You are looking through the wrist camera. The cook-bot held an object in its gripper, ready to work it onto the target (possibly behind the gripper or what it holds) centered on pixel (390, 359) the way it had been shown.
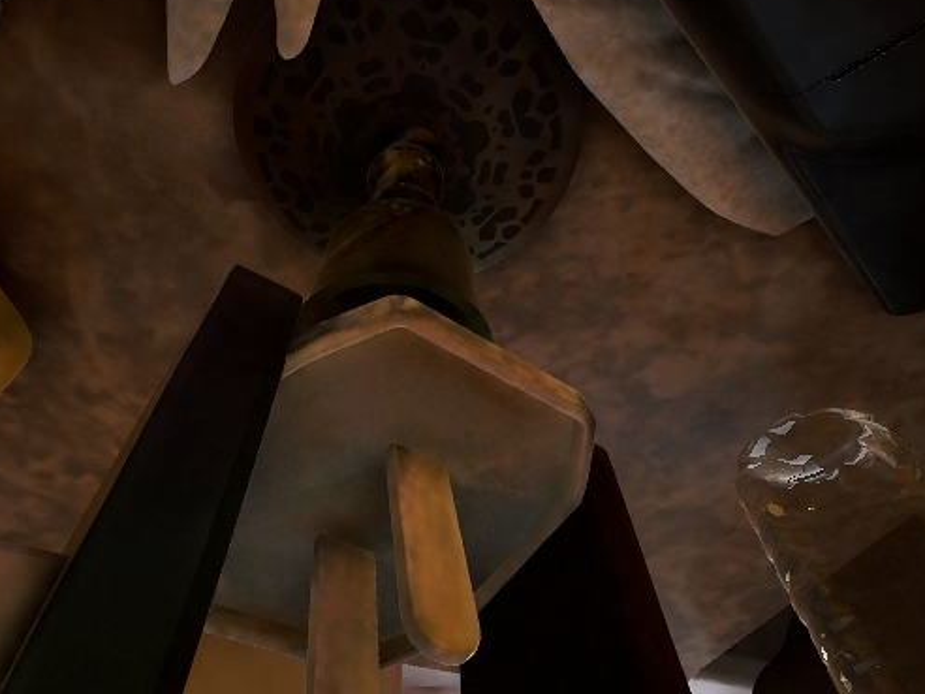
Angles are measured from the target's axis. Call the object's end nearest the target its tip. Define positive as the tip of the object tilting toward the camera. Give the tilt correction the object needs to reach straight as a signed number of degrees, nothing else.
9
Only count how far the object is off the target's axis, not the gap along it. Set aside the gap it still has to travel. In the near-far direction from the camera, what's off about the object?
It's too near the camera.
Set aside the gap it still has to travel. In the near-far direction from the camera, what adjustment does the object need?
Move it farther from the camera.
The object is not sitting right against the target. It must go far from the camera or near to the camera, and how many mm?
Far from the camera, by 4.3 mm.
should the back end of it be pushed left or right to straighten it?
left
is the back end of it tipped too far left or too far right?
right
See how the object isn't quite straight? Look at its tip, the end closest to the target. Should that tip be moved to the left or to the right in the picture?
Right
